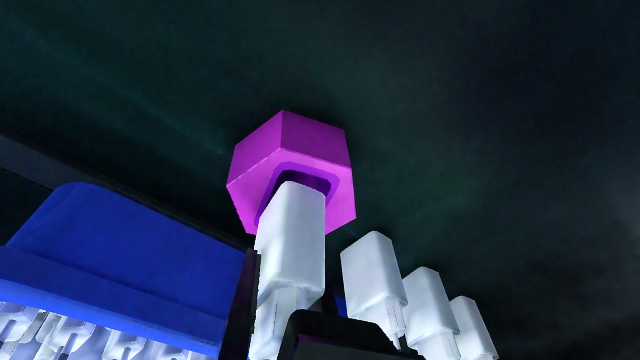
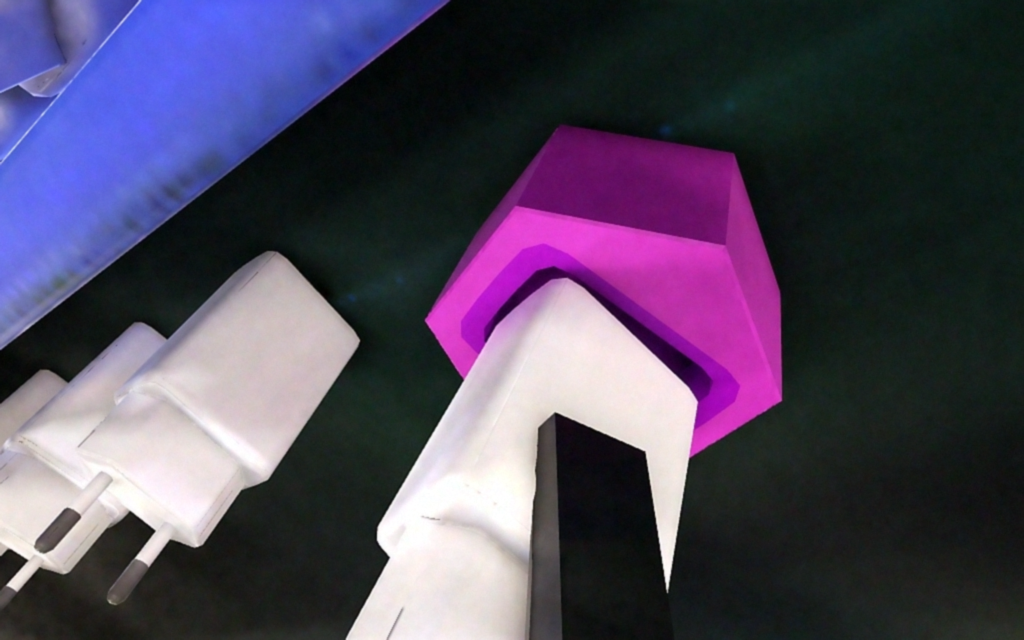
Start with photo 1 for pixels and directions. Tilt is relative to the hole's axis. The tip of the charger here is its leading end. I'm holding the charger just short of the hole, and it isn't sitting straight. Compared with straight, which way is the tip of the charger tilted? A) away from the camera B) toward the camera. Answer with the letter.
B
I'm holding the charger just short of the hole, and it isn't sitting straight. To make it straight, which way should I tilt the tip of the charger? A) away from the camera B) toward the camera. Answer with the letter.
A
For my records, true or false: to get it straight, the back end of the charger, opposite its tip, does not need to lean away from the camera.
True
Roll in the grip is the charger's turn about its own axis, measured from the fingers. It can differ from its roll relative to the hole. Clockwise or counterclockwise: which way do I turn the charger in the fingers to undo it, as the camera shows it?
counterclockwise
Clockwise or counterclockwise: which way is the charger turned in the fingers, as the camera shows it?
clockwise
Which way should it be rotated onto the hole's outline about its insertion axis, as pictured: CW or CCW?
CCW
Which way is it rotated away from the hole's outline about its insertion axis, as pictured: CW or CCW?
CW
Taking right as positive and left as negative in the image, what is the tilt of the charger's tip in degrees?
4°
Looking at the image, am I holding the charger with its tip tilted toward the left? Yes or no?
No
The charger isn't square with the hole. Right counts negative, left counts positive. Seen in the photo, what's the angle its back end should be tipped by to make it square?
-4°
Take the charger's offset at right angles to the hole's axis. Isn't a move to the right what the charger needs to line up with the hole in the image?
Yes
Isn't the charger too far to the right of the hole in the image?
No
